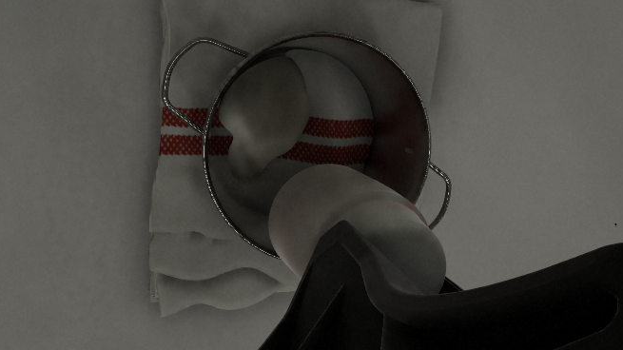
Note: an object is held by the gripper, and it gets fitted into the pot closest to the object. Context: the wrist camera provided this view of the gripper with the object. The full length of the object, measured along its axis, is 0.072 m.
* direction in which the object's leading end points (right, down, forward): [-0.28, -0.15, 0.95]
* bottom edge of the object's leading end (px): x=326, y=275
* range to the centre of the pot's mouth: 22.0 cm
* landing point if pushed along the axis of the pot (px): x=319, y=213
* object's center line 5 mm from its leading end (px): x=329, y=224
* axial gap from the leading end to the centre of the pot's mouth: 11.3 mm

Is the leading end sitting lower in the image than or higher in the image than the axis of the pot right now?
lower

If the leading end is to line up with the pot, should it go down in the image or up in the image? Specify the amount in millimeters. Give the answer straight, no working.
up, 25.6 mm
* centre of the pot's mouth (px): x=323, y=151
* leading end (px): x=326, y=220
